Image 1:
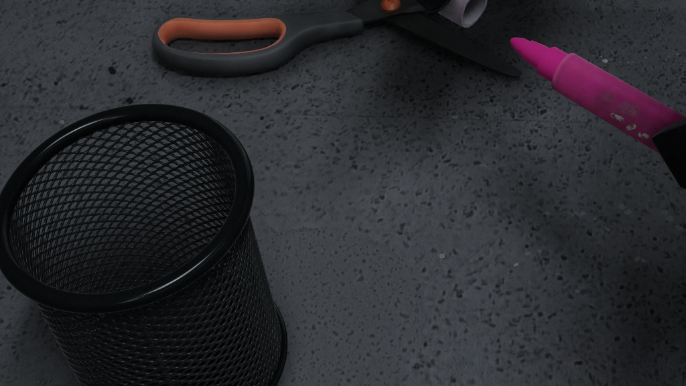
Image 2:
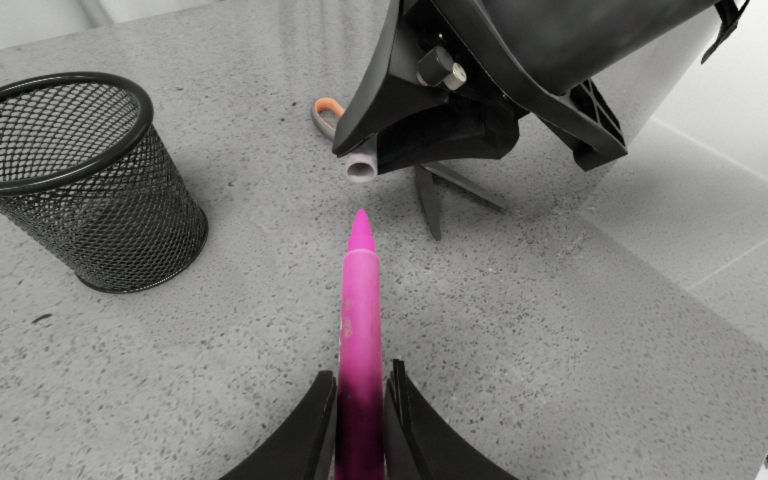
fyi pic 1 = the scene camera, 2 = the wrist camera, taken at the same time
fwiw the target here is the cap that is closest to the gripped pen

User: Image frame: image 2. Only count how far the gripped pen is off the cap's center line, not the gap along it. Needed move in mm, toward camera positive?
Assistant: 5.2 mm
